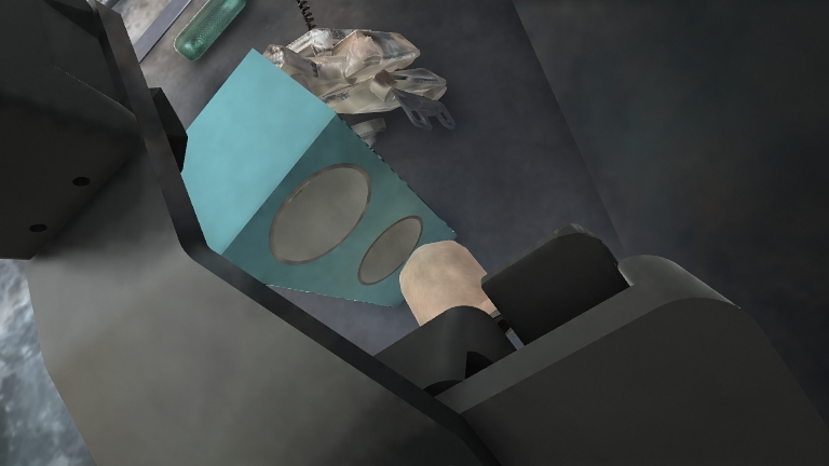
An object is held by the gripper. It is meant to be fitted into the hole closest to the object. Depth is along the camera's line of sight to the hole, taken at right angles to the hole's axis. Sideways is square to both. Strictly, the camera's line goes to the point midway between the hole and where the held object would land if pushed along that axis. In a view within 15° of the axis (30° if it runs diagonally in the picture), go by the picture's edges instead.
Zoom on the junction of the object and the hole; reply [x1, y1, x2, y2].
[340, 150, 540, 350]
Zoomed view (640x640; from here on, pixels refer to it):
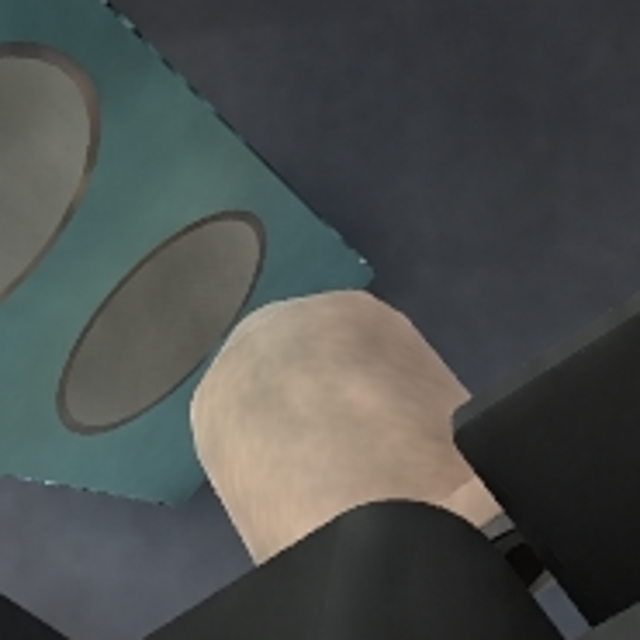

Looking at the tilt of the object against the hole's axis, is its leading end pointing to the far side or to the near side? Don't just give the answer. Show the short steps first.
If it were straight, the object would be seen about 69° from end-on
It's seen about 63° from end-on
Its back end leans 69 - 63 = 6° to the near side, so its leading end points to the far side
Answer: Far side

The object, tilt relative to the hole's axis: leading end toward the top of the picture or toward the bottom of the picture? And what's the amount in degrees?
Up, 13°
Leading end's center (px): [261, 326]
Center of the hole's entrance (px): [166, 325]
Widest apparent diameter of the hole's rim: 260 px
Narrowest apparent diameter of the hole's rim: 107 px
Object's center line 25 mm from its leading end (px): [368, 485]
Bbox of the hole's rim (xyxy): [66, 220, 258, 425]
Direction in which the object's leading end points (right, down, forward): [-0.49, -0.72, 0.49]
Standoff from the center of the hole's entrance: 9.6 mm
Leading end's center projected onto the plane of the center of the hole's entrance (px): [208, 281]
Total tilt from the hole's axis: 15°
